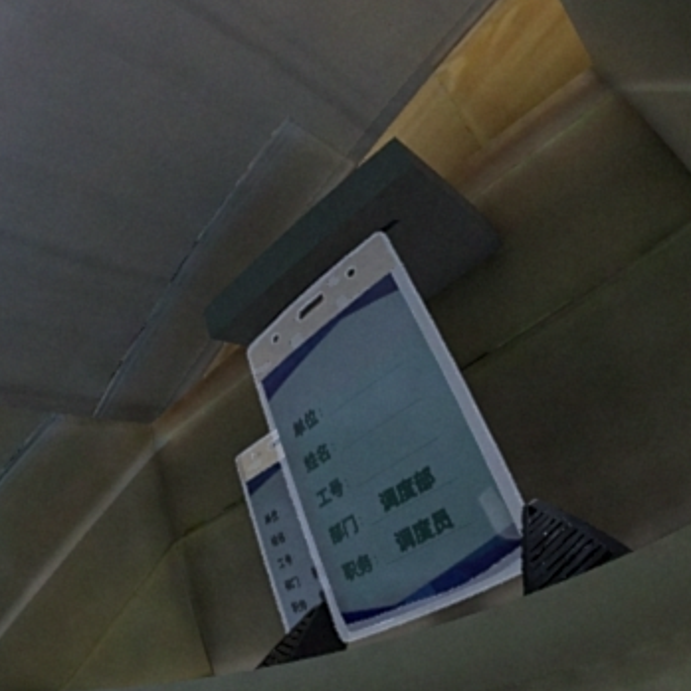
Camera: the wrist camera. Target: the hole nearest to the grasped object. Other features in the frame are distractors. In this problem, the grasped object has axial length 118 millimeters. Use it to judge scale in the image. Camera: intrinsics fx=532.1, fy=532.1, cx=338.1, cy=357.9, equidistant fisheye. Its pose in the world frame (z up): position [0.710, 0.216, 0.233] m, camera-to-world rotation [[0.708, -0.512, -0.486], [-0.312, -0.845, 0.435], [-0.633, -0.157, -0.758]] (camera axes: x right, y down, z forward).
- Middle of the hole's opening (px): (323, 277)
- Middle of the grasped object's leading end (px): (306, 293)
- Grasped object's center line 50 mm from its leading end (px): (353, 410)
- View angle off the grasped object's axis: 53 degrees
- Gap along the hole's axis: 10.3 mm
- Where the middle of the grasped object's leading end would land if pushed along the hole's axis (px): (298, 271)
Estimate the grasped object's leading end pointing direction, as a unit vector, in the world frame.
[-0.05, 1.00, -0.03]
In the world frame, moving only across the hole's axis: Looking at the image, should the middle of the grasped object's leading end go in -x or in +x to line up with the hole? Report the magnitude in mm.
+x, 2.1 mm
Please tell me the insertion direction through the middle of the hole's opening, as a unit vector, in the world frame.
[0.00, 1.00, 0.00]
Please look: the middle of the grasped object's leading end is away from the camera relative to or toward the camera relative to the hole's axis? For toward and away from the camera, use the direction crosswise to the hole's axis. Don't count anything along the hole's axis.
Toward
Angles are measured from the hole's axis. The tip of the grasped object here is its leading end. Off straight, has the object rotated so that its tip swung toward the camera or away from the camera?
Away from the camera
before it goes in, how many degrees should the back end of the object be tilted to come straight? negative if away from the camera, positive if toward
-3°
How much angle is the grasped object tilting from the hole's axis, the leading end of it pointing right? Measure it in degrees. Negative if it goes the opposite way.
-2
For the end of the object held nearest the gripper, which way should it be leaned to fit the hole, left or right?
left
